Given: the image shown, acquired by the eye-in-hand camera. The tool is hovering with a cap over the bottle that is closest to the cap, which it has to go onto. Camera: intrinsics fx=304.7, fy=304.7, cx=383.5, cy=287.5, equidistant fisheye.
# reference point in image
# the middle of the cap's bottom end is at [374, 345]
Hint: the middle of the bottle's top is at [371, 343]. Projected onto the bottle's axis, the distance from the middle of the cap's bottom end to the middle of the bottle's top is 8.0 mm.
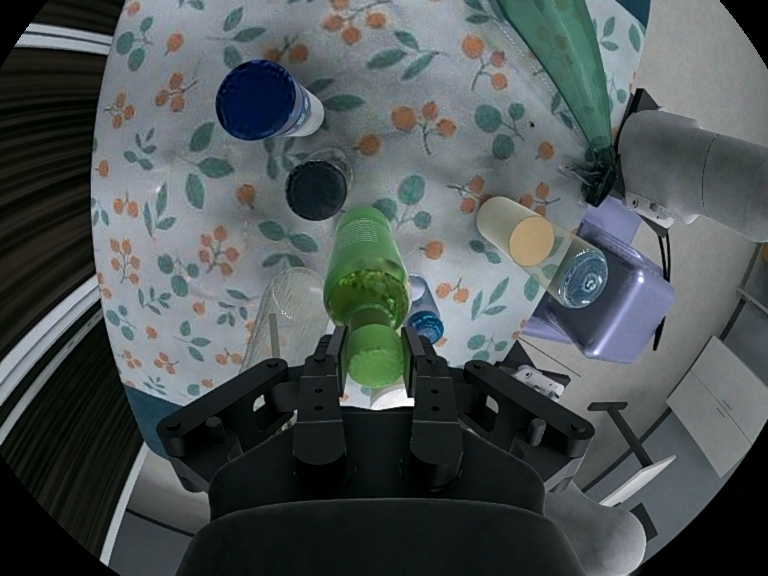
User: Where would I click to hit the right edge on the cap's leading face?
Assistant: [401, 343]
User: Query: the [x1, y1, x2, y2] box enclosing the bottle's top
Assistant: [348, 324, 394, 360]
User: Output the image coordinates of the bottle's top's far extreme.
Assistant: [372, 360]
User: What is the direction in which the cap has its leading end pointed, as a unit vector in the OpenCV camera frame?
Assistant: [-0.06, -0.50, 0.87]
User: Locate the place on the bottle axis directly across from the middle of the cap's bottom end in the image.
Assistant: [371, 352]
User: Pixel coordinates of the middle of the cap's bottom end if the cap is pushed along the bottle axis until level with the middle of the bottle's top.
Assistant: [373, 336]
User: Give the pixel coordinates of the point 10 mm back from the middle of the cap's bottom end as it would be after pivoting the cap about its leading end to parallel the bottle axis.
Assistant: [375, 358]
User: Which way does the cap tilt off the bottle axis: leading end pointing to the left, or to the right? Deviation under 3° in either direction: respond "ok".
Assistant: ok
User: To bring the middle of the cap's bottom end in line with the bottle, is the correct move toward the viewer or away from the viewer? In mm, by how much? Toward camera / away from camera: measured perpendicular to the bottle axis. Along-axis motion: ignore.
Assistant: 5 mm away
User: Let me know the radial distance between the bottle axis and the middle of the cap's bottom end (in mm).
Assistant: 5
